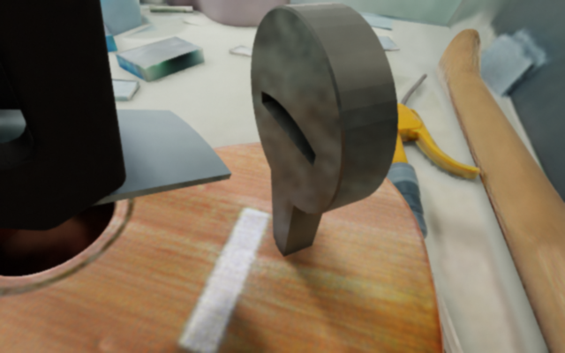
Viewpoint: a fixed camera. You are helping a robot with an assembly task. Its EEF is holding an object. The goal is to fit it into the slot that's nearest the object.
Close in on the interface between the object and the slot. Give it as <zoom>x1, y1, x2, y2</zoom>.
<zoom>80, 0, 350, 270</zoom>
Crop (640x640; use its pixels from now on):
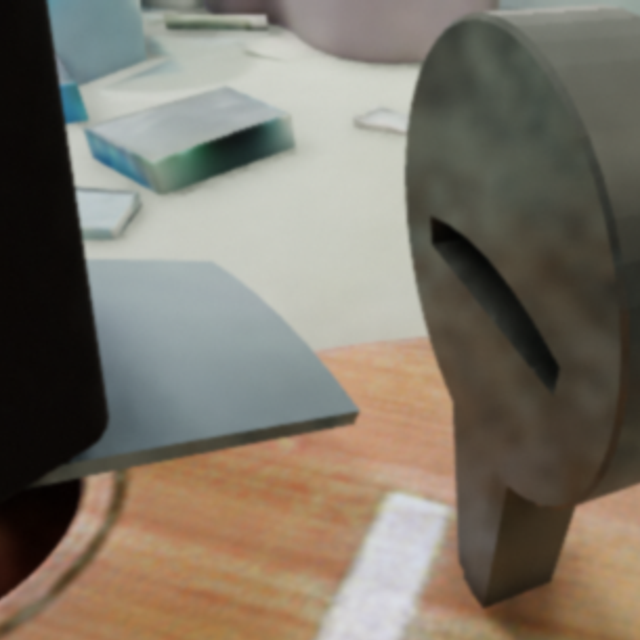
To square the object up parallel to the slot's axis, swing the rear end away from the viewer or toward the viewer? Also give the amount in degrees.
24.7 degrees away
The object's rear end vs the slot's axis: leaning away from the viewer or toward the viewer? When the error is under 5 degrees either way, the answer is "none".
Toward
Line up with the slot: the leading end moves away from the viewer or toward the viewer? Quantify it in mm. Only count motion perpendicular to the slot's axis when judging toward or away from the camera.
0.6 mm toward
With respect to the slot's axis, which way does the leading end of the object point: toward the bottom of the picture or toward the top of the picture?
Down
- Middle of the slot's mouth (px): [485, 285]
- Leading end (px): [277, 329]
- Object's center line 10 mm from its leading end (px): [194, 335]
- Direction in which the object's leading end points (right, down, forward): [0.69, -0.16, 0.71]
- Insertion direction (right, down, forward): [0.91, -0.26, 0.34]
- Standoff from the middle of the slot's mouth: 26.9 mm
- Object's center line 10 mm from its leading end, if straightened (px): [188, 348]
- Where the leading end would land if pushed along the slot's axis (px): [484, 285]
